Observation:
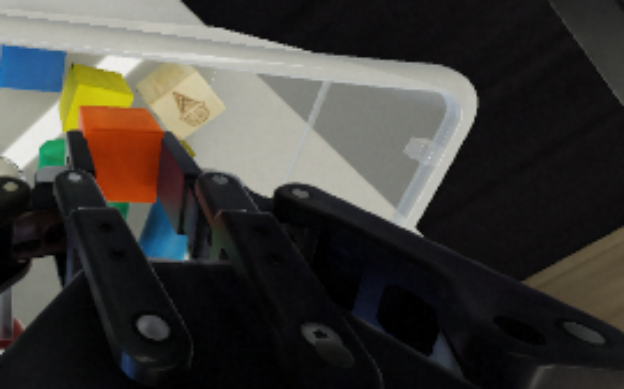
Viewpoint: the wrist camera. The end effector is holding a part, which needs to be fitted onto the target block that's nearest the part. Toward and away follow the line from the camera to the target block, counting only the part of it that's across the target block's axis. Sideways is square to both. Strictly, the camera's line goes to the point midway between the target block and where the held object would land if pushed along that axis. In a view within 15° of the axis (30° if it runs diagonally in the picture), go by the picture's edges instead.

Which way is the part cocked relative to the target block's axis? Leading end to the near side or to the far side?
far side
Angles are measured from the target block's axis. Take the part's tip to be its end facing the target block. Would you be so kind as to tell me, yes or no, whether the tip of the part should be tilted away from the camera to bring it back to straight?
No
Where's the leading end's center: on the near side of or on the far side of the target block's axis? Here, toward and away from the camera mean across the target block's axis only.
near side
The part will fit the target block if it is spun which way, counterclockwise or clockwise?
clockwise
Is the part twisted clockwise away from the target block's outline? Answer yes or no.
No
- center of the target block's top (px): [98, 114]
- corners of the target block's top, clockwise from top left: [78, 83], [135, 95], [117, 144], [62, 133]
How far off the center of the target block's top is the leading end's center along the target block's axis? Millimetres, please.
Hard to tell at this size: probably 20 to 44 mm. A closer look would help.
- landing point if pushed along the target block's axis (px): [93, 100]
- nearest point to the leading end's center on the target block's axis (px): [115, 154]
